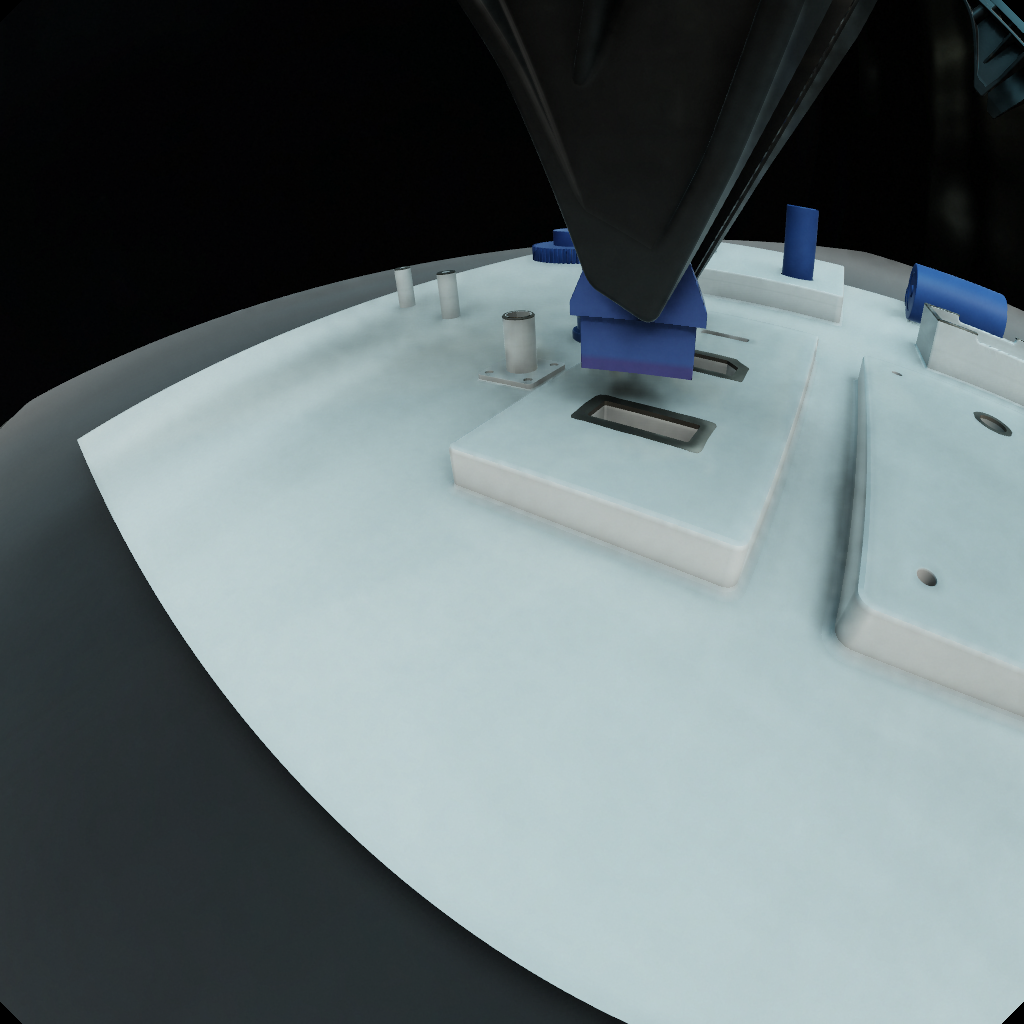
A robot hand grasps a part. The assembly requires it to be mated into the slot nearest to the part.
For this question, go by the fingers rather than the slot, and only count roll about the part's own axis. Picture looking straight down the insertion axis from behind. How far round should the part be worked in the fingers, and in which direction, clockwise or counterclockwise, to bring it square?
19° clockwise
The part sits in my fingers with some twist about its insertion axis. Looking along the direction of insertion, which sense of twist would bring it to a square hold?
Clockwise
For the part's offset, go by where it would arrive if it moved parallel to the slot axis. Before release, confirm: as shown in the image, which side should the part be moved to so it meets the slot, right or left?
Right
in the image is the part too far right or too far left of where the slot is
too far left
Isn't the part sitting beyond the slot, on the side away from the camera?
Yes
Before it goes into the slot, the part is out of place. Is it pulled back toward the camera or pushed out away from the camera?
Pushed out
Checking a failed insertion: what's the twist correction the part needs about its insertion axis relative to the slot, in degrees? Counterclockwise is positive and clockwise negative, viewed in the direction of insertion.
-19°
